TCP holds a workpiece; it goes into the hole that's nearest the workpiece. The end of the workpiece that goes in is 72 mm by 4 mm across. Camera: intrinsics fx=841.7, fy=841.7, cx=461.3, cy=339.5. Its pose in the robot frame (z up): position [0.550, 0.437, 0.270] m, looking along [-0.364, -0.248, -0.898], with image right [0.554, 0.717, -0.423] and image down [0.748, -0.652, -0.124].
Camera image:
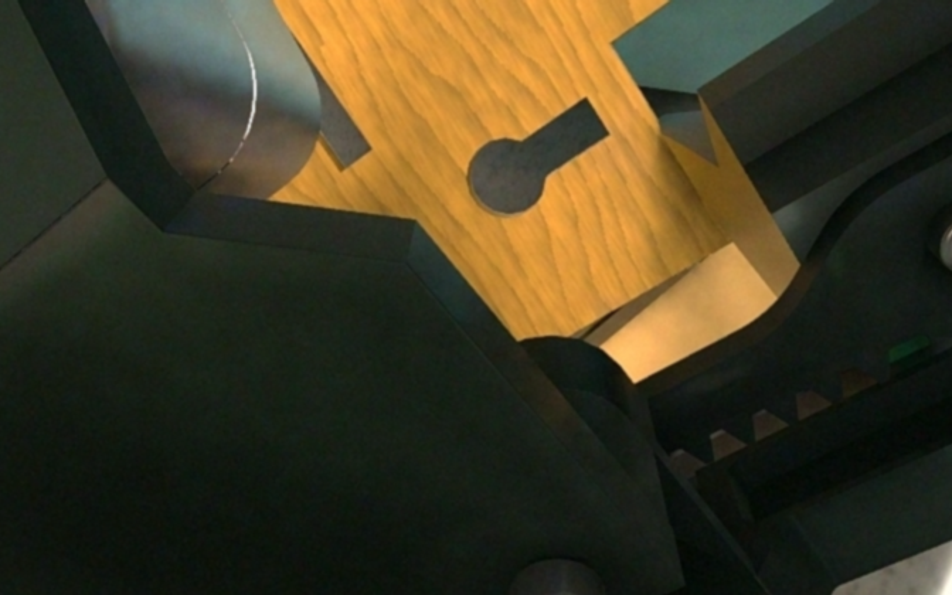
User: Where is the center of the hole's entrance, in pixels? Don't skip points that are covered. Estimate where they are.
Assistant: (575, 343)

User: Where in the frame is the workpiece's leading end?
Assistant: (564, 336)

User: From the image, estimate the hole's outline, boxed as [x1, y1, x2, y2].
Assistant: [462, 238, 700, 441]

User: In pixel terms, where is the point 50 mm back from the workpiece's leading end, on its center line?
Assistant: (418, 119)

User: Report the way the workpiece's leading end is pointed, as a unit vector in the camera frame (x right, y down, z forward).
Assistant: [0.56, 0.81, 0.17]

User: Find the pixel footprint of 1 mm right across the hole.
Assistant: 4.3

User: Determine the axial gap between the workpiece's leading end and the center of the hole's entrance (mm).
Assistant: 9.8 mm

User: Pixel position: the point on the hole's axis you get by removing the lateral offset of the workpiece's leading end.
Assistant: (548, 313)

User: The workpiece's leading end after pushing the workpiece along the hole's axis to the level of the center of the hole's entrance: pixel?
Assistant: (597, 372)

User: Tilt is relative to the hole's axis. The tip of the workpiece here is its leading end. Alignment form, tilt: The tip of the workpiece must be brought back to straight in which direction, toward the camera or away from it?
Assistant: The tip must be brought back 2° toward the camera.

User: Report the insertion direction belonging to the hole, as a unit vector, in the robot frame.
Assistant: [0.87, -0.01, -0.49]

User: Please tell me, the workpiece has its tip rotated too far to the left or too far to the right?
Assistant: Too far to the left.

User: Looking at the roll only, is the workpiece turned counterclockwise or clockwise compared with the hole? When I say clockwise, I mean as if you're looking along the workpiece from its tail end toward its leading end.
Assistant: Clockwise

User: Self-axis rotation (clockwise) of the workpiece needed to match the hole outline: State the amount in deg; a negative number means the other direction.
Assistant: -7

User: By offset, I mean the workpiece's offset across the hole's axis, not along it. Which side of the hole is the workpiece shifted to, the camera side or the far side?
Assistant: The camera side, 32.0 mm.

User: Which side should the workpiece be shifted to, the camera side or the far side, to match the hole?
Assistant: The far side, 32.0 mm.

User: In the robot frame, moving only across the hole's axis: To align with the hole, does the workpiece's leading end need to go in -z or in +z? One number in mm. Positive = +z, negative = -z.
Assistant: -27.6

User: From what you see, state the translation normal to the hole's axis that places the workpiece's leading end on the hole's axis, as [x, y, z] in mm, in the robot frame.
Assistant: [-15.7, -4.1, -27.6]

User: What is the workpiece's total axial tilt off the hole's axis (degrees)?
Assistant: 9°
